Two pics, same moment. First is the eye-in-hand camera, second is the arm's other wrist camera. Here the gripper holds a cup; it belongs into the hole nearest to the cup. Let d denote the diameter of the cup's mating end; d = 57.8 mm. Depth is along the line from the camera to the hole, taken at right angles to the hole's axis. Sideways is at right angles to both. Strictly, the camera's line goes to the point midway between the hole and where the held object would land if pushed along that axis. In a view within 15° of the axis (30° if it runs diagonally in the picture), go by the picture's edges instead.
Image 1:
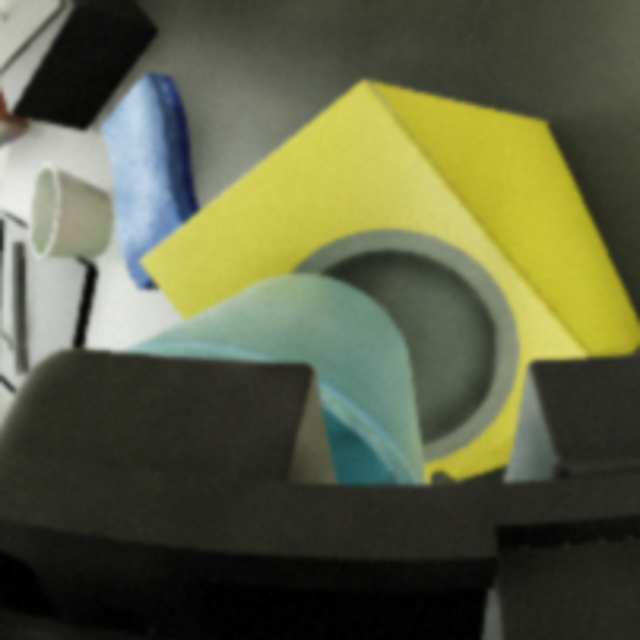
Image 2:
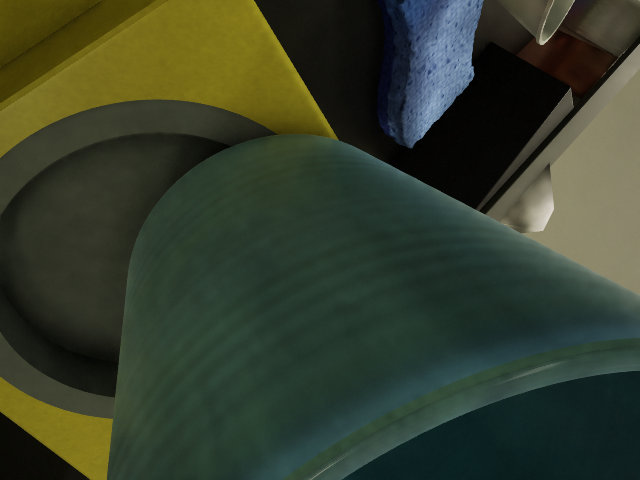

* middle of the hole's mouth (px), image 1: (390, 353)
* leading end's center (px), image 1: (310, 366)
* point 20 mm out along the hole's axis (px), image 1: (384, 377)
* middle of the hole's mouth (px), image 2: (157, 279)
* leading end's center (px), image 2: (277, 271)
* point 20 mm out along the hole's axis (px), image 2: (168, 349)
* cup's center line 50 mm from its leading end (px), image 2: (379, 453)
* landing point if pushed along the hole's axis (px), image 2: (274, 262)
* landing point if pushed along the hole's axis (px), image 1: (311, 362)

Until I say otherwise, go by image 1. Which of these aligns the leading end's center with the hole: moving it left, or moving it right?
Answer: right

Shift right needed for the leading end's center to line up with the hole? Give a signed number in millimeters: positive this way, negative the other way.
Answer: +18.8

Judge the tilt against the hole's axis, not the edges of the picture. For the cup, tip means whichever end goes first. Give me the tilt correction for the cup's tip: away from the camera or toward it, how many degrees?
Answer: Away from the camera, 6.1°

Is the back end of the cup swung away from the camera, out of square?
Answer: Yes

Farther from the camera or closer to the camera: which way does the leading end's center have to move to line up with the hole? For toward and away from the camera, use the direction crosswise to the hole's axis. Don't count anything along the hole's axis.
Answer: closer

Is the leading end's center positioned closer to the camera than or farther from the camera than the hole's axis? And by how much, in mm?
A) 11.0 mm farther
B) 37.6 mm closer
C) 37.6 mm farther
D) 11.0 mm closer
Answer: A

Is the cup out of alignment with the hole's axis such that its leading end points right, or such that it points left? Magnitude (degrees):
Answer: right, 0.3 deg
